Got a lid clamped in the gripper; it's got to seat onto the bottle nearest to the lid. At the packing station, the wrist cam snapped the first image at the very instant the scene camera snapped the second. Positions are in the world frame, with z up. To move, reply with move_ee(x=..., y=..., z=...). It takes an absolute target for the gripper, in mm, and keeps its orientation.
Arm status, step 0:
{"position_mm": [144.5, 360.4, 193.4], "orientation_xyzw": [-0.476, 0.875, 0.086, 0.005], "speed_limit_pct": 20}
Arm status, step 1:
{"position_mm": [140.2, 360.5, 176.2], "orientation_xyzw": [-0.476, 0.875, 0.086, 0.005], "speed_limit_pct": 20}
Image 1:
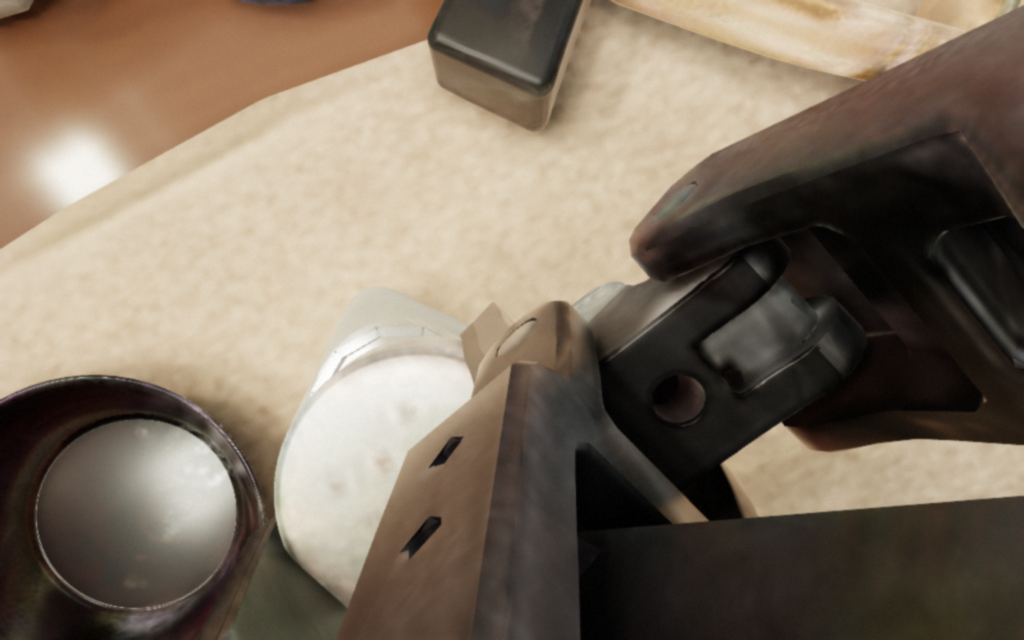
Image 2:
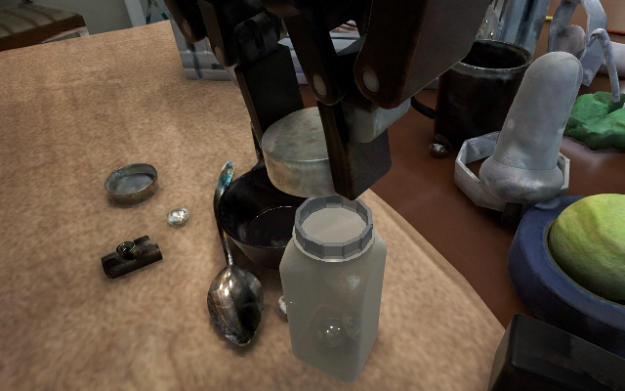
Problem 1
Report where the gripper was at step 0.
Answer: [144.5, 360.4, 193.4]
